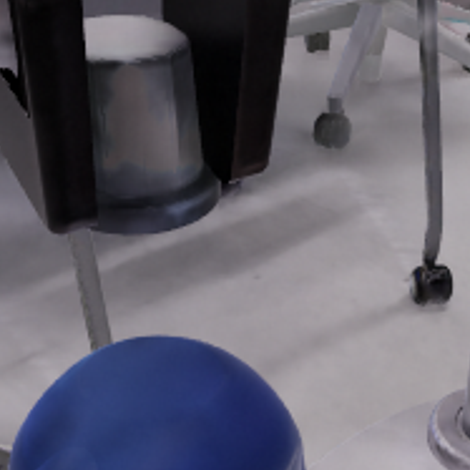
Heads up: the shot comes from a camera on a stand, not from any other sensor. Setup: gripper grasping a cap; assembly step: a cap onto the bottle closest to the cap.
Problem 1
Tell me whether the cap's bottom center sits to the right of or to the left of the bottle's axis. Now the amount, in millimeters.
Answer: Right, 1.2 mm
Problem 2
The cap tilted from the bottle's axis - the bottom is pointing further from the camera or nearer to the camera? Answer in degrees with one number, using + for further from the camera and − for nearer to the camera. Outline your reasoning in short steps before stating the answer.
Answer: If it were straight, the cap would be seen about 65° from end-on
It's seen about 63° from end-on
Its rear end leans 65 - 63 = 2° nearer to the camera, so its bottom points further from the camera
Final answer: 2
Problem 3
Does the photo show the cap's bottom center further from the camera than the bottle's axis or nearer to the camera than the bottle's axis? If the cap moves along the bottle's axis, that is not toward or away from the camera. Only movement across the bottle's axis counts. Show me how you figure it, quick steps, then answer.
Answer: Bottom at x=136, y=195, bottle at x=149, y=375
Gap along the axis ≈ 22.8 mm
Pushed straight on, it lands at x=150, y=319
Its miss has a component of 56.4 px further from the camera
Scale that way ≈ 3.37 px/mm
Offset = 56.4 / 3.37 = 16.7 mm
Final answer: Further
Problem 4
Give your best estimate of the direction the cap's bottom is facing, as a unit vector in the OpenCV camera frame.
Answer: [-0.06, 0.74, 0.68]
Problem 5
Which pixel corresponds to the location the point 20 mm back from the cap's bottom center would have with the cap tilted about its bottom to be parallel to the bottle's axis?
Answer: x=122, y=62
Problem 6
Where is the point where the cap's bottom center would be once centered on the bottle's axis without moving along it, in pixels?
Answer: x=134, y=246
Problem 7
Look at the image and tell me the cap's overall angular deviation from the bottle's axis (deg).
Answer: 2°
